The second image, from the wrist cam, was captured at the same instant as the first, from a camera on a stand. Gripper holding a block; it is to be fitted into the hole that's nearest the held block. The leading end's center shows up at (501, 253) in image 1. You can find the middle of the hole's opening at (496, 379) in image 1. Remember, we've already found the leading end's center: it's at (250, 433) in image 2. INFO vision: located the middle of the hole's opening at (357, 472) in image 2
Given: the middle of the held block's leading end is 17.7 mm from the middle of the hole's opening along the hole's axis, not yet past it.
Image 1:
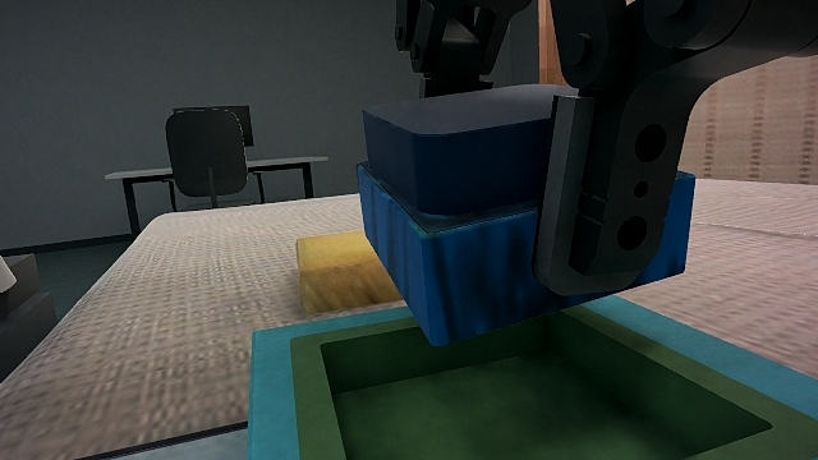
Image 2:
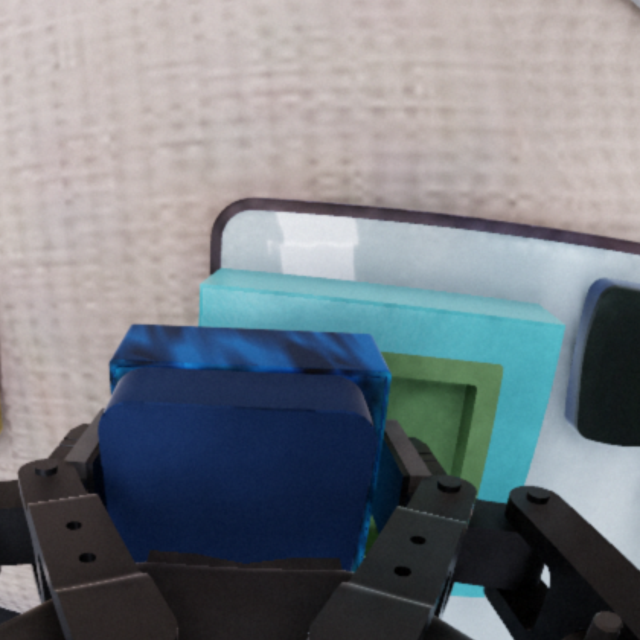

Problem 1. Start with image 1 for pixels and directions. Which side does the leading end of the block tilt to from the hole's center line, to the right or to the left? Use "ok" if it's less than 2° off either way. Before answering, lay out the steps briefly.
Leading end at (501, 253)
30 mm back along its center line: (497, 146)
If it were straight, that would be at (497, 143)
The difference has a component of 0.6 px to the right
At about 3.93 px/mm, that's 0.6 / 3.93 = 0.2 mm
Its tail end leans asin(0.2 / 30) = 0° that way
=> ok
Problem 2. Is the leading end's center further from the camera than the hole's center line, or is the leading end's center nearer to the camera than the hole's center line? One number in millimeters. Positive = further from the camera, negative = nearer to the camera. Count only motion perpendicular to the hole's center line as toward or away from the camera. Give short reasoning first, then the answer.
Image 1: leading end at (501, 253), hole at (496, 379)
Image 2: leading end at (250, 433), hole at (357, 472)
Let g be the gap along the axis, d the offset away from image 1's camera, and s the offset to the right in image 1
s ≈ 2.1 mm
In image 1 it looks 33.3 mm out along the axis: 0.89 g + 0.47 d - 0.01 s = 33.3
In image 2 it looks -30.5 mm across the axis (right is positive): -0.84 d + 0.55 s = -30.5
Solving: g = 17.5 mm, d = 37.7 mm
=> +37.7
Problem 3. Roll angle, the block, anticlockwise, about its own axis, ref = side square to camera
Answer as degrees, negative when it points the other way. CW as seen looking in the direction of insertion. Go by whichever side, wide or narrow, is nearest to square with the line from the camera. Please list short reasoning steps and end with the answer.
Across its leading end, its midline runs from (388, 279) to (601, 230)
Square to the camera, that would run from (386, 256) to (626, 251)
So it's rolled about 27° anticlockwise
=> +27
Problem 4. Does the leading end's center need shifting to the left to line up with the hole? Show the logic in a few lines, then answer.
Leading end at (501, 253), hole at (496, 379)
Gap along the axis ≈ 17.7 mm
Pushed straight in, it lands at (503, 314)
Its miss has a component of 8.9 px to the right
Scale that way ≈ 4.14 px/mm
Offset = 8.9 / 4.14 = 2.1 mm
=> Yes
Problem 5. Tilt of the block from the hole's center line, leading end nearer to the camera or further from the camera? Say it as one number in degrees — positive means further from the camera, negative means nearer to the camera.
+11
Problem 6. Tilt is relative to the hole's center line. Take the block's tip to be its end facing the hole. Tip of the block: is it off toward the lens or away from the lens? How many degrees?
Away from the lens, 11°
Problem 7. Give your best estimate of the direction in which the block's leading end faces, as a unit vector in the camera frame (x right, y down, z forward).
[0.10, 0.93, 0.36]
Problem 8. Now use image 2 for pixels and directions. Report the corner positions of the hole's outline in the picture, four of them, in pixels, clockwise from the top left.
(256, 360), (485, 386), (438, 563), (242, 539)
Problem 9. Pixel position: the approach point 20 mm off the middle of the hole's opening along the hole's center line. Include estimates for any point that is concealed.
(356, 506)
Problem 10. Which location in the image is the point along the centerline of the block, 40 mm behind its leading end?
(248, 525)
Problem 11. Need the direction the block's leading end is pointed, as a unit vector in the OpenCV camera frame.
[0.04, -0.38, 0.93]
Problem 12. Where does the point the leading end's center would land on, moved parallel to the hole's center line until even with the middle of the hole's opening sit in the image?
(260, 408)
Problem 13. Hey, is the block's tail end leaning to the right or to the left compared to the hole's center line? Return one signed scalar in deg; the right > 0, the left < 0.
+10
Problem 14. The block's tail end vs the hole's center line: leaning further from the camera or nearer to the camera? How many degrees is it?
Further, 4°
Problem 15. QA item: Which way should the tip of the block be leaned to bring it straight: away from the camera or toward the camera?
The tip should be leaned 4° away from the camera.
